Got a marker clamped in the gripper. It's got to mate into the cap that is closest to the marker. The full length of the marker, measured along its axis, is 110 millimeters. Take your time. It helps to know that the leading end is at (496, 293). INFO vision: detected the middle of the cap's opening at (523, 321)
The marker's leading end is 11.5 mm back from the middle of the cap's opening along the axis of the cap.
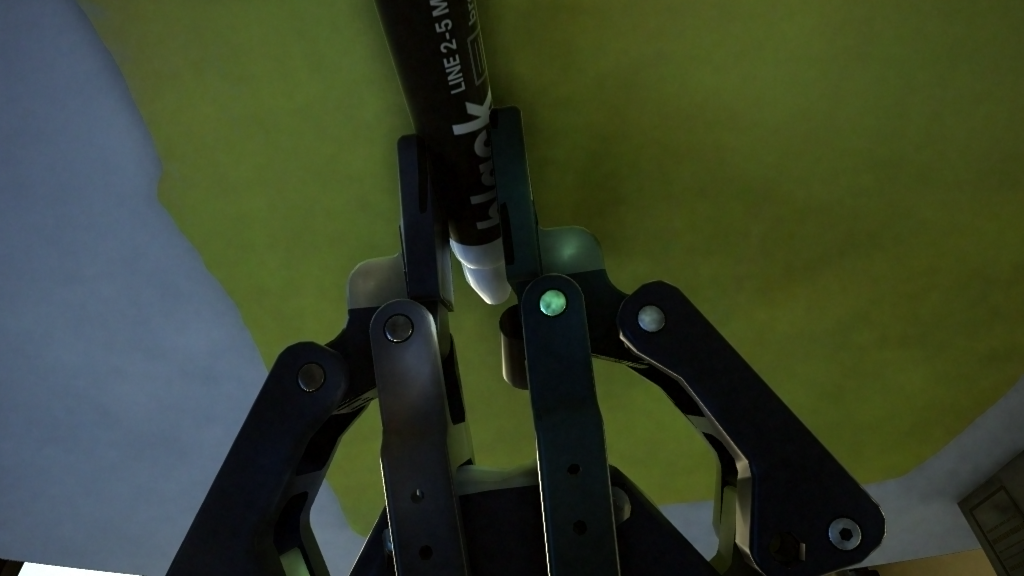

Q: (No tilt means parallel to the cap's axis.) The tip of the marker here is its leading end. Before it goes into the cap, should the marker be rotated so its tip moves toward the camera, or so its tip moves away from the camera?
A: It should be rotated so its tip moves toward the camera.
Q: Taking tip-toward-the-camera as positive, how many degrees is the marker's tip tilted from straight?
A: -3 degrees
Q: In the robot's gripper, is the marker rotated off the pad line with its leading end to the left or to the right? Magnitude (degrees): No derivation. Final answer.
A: right, 1°
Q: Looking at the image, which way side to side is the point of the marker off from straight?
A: Right
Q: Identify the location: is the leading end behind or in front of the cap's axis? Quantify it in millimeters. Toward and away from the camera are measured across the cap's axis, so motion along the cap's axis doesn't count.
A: behind, 2.3 mm
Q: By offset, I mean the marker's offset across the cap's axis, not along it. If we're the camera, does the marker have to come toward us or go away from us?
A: toward us
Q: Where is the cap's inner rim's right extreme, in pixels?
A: (547, 317)
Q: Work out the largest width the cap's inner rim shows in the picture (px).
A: 48 px
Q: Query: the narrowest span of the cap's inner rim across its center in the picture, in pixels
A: 36 px
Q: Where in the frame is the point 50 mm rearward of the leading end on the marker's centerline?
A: (462, 152)
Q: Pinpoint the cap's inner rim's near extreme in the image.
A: (526, 340)
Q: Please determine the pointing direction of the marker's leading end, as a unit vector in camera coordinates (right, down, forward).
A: [0.13, 0.65, 0.75]
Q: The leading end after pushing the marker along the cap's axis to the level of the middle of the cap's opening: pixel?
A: (500, 319)
